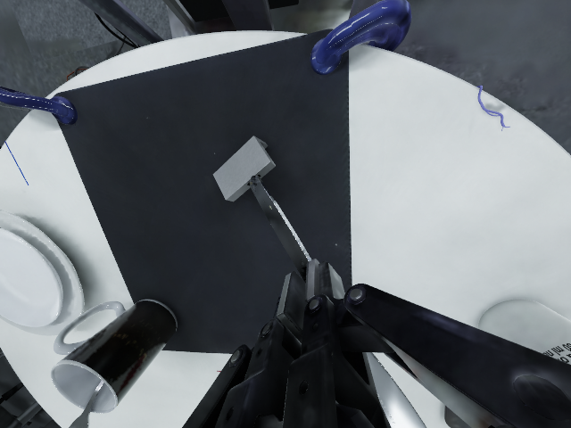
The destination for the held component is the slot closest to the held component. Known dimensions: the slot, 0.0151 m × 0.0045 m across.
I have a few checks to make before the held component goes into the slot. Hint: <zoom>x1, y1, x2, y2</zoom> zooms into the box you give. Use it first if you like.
<zoom>220, 130, 320, 230</zoom>
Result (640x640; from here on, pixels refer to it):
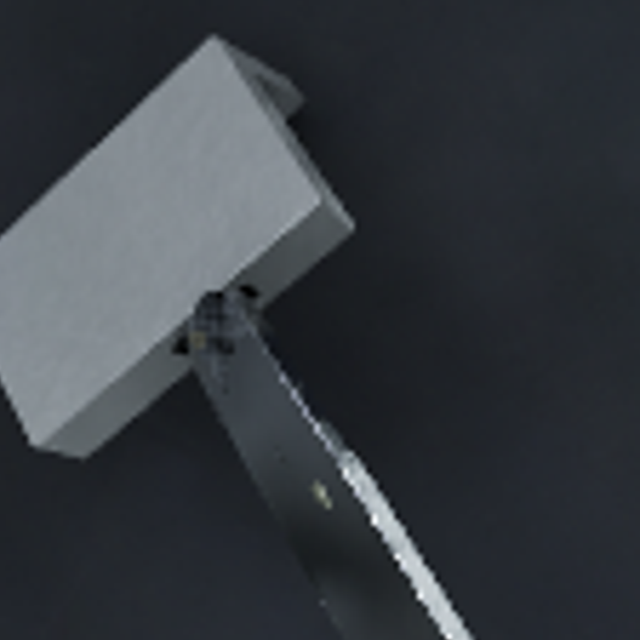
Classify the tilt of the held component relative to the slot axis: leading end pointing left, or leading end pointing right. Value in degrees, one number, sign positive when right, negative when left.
-1
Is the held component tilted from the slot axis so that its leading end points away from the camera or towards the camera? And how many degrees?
away, 1 deg
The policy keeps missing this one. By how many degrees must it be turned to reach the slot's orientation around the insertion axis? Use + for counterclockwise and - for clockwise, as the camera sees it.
-23°
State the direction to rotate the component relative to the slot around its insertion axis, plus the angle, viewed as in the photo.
clockwise, 23°
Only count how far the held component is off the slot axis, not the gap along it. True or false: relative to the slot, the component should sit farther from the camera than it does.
True
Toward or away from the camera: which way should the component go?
Away from the camera
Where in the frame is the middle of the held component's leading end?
(205, 306)
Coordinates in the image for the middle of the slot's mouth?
(215, 321)
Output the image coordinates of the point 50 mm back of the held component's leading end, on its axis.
(385, 602)
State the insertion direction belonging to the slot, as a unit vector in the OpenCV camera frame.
[-0.50, -0.81, 0.31]
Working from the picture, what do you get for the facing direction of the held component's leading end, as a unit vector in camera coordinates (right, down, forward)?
[-0.51, -0.80, 0.33]
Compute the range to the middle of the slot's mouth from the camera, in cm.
16.1 cm
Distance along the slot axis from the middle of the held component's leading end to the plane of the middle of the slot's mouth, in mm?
1.4 mm
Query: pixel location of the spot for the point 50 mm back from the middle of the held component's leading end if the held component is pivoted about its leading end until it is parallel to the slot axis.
(382, 608)
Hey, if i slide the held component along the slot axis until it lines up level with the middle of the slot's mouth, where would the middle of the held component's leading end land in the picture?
(200, 298)
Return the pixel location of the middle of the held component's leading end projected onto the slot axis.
(219, 328)
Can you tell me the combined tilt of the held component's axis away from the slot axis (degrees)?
2 deg
